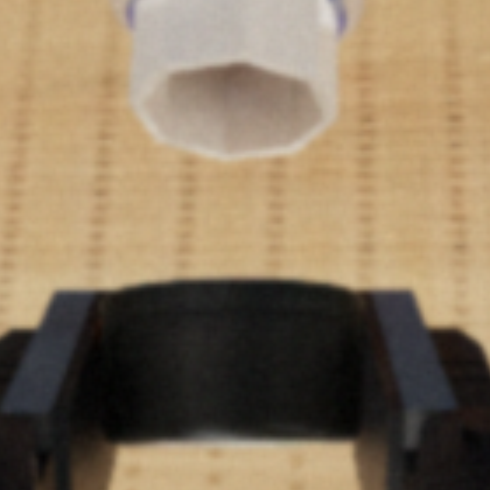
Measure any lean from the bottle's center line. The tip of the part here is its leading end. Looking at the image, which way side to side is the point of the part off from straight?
Left

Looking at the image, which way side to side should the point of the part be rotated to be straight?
Right

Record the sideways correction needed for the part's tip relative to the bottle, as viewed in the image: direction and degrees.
Right, 2.4°

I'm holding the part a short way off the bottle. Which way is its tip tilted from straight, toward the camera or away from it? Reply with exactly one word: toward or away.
toward

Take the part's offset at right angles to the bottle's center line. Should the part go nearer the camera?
Yes

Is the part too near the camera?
No
